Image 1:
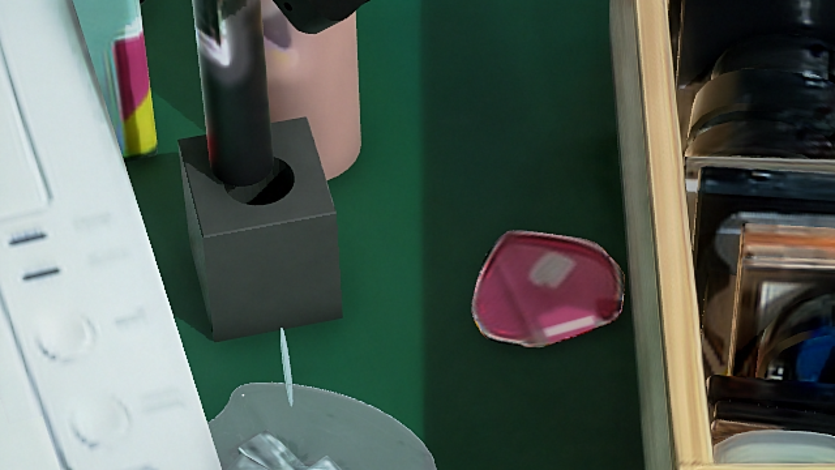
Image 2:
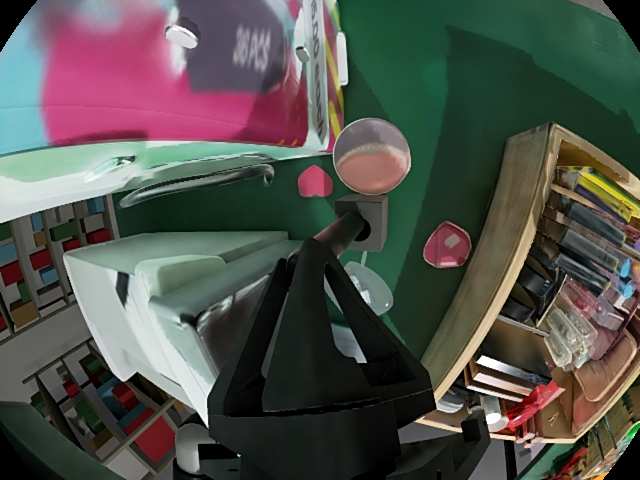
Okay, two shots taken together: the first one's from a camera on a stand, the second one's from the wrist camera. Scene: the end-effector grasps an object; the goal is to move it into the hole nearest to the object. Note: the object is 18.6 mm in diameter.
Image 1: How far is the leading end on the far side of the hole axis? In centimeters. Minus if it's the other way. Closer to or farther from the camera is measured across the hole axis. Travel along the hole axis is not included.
0.6
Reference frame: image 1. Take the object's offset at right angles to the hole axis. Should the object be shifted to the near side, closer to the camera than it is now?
Yes
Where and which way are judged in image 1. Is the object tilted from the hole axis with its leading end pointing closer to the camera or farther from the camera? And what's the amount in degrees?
0 deg
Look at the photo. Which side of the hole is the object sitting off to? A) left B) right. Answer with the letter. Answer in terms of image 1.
A
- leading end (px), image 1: (242, 165)
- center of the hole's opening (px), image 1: (259, 180)
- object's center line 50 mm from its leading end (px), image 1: (230, 37)
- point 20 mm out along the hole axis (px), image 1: (254, 130)
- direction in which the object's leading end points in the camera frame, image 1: [0.02, 0.69, 0.72]
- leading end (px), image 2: (353, 222)
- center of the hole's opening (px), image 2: (358, 229)
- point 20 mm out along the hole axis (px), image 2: (352, 236)
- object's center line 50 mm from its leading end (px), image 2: (335, 239)
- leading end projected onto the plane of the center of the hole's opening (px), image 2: (353, 221)
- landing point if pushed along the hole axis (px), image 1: (242, 167)
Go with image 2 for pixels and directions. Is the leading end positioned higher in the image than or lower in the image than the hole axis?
higher
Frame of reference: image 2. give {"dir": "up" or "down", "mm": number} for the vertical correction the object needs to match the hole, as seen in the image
{"dir": "down", "mm": 6}
